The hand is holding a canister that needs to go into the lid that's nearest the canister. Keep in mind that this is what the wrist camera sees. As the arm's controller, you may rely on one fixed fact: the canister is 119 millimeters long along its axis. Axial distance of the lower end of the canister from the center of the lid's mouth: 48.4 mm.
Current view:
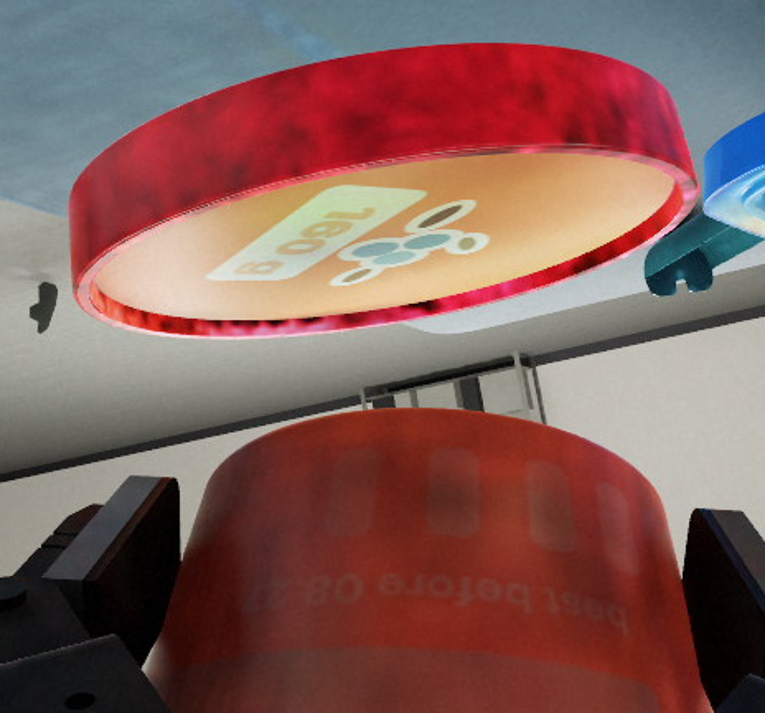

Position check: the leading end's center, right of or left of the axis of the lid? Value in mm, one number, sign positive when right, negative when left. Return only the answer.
-0.5

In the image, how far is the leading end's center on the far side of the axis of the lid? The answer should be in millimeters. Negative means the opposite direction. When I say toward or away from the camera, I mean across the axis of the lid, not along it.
0.7

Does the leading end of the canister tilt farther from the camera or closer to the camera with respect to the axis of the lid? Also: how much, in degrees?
farther, 27 degrees

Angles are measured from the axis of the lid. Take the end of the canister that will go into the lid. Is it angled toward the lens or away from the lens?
Away from the lens

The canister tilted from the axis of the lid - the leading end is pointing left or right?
right

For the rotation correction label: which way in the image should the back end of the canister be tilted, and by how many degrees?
Right, 11°

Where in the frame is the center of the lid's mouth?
(391, 268)

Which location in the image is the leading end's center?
(432, 521)

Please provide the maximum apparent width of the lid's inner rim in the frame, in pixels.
597 px

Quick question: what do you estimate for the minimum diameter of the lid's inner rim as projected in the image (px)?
154 px

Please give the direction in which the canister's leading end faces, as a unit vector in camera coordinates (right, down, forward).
[0.05, -0.82, 0.57]

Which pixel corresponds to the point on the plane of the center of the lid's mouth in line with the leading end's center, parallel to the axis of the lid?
(388, 269)
